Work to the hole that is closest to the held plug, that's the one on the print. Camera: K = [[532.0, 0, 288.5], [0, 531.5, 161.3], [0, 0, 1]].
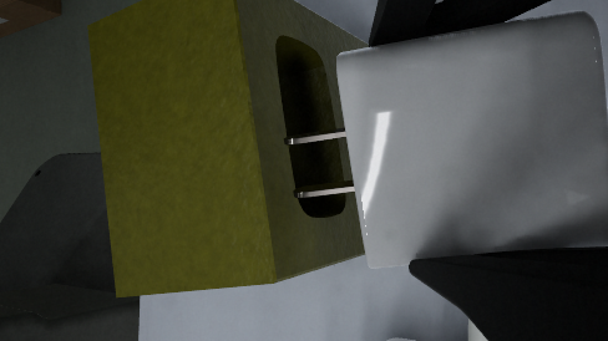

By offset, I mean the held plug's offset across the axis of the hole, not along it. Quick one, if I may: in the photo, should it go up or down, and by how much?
Up, 8.7 mm
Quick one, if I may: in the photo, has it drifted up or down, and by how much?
Down, 8.7 mm
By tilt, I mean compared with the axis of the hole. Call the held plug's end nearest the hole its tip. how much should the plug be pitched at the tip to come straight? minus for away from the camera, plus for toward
-16°
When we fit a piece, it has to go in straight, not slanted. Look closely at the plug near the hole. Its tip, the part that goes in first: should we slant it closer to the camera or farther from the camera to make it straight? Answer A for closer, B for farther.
B
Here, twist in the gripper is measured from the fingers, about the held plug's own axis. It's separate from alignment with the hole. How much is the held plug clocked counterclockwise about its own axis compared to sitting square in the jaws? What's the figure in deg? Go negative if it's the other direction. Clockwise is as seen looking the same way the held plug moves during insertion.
21
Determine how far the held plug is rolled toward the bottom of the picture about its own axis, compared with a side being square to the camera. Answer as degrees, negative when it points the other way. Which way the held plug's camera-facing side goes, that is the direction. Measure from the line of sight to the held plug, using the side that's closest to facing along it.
10
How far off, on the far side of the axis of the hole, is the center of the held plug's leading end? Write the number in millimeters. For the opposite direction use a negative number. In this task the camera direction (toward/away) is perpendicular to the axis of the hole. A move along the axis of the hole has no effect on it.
-27.3
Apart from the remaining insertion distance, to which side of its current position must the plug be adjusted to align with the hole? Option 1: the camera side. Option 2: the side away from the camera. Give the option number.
2
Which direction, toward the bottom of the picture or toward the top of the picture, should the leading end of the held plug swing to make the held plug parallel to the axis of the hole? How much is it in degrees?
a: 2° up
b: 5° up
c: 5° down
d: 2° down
c
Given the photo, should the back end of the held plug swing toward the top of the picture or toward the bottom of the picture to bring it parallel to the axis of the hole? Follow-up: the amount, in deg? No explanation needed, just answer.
up, 5°
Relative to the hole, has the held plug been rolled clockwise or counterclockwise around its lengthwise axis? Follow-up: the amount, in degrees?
counterclockwise, 16°
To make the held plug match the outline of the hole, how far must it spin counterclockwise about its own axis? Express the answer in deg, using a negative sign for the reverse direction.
-16
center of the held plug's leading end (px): (289, 167)
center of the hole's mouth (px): (312, 127)
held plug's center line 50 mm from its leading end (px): (513, 136)
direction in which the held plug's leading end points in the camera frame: [-0.96, 0.13, 0.23]
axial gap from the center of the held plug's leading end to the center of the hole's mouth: 4.8 mm
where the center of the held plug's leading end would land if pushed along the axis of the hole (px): (272, 170)
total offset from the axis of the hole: 28.6 mm
